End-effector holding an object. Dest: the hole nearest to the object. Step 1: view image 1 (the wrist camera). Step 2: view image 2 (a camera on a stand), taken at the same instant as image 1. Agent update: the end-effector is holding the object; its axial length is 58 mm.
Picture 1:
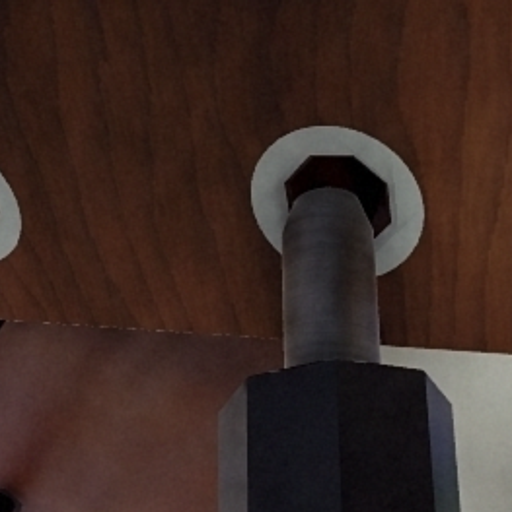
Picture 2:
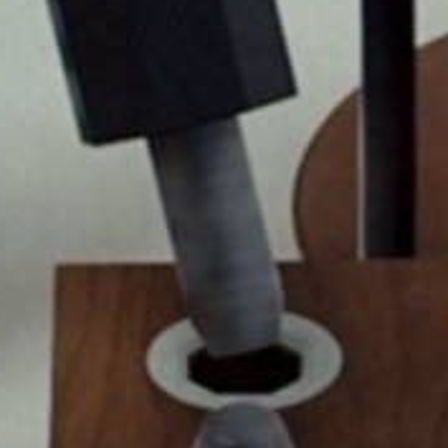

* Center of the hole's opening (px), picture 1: (335, 207)
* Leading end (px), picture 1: (326, 204)
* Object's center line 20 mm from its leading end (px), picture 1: (332, 370)
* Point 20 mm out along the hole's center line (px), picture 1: (282, 316)
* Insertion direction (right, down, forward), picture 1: [0.32, -0.71, 0.63]
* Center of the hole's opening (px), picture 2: (244, 359)
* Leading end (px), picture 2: (246, 348)
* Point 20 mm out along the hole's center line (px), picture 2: (242, 191)
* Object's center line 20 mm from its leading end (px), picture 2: (199, 159)
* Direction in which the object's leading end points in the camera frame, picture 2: [0.24, 0.97, 0.09]
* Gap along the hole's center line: 2 mm
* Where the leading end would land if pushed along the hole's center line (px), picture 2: (246, 368)
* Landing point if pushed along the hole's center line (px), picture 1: (331, 192)

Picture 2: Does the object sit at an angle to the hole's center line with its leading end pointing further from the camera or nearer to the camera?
Nearer

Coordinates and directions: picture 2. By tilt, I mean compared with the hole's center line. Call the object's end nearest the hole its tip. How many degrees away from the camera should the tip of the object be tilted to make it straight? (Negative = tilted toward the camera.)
26.4°

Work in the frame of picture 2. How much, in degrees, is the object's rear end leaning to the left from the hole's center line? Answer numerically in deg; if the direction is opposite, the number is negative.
12.9

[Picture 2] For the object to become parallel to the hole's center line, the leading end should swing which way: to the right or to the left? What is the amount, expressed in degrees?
Left, 12.9°

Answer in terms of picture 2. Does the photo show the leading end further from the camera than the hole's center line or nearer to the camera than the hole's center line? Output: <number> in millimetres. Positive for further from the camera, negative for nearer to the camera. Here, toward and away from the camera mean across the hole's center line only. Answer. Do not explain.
-2

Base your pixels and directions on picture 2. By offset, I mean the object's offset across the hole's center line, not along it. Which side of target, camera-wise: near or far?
Near.

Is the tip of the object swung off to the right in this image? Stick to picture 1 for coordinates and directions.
No.

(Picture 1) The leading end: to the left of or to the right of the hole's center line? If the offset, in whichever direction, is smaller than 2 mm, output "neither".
neither

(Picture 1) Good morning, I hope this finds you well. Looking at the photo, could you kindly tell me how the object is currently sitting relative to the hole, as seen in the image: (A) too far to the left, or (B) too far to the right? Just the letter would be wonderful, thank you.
A
